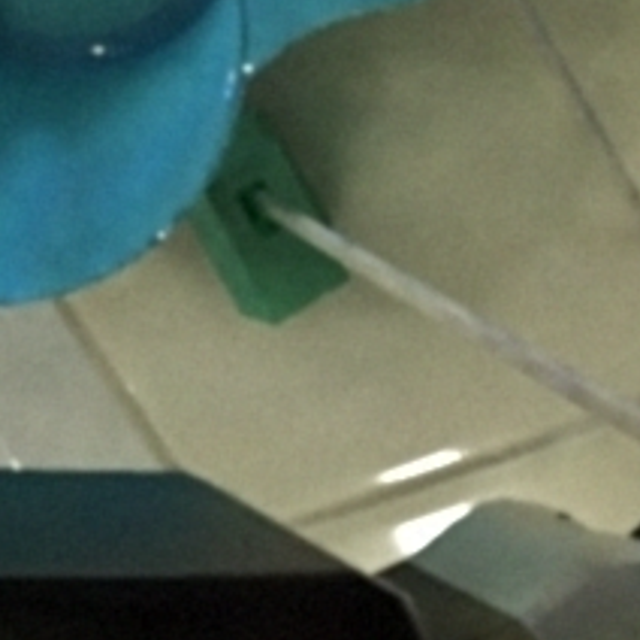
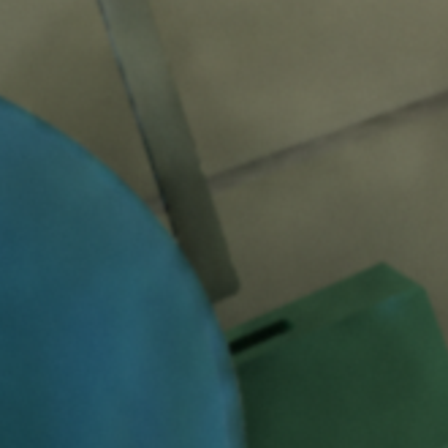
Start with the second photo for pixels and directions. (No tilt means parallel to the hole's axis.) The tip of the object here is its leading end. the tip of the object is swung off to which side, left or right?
left

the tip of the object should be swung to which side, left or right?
right

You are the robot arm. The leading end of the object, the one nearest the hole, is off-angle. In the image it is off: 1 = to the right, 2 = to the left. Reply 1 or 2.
2

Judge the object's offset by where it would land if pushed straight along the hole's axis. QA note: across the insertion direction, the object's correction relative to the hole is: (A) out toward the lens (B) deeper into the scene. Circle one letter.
B

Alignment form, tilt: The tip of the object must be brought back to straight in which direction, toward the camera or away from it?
The tip must be brought back 7° toward the camera.

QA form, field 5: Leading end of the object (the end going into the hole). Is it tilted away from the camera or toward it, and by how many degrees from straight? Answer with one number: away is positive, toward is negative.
7°

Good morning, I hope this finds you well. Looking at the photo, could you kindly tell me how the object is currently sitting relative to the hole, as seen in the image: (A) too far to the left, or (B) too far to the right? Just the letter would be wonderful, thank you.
A
